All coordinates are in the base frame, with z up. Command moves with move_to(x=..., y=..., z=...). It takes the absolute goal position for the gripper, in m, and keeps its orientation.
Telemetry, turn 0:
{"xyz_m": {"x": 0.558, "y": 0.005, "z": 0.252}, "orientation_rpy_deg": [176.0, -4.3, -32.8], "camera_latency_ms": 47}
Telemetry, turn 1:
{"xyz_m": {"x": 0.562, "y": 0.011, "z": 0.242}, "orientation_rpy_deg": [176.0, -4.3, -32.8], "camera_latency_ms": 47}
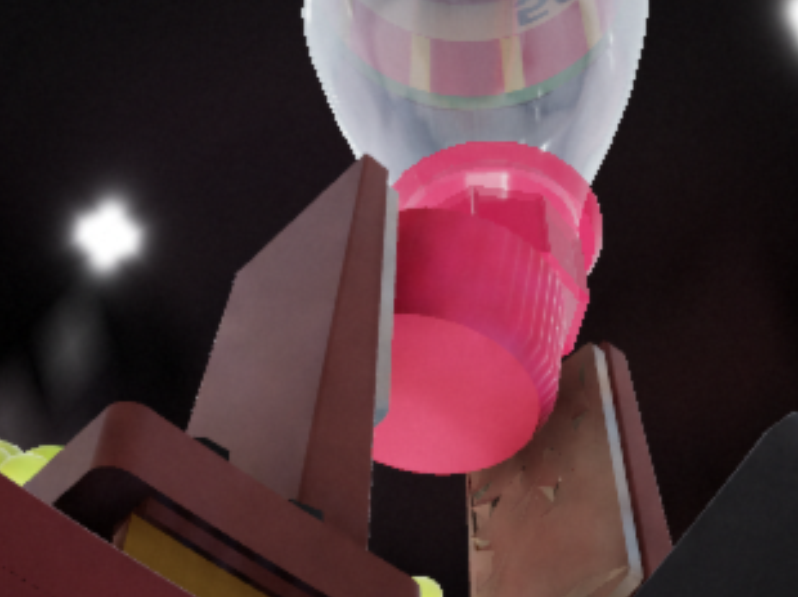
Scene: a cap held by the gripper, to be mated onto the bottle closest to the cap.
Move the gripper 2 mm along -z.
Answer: move_to(x=0.562, y=0.011, z=0.240)

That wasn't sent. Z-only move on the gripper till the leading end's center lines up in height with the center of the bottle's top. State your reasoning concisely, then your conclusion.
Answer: Now at {"x": 0.562, "y": 0.011, "z": 0.242}
Move by {"x": 0.000, "y": 0.000, "z": -0.008}
x: 0.562 + 0.000 = 0.562
y: 0.011 + 0.000 = 0.011
z: 0.242 - 0.008 = 0.234
=> move_to(x=0.562, y=0.011, z=0.234)

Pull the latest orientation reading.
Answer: [176.0, -4.3, -32.8]
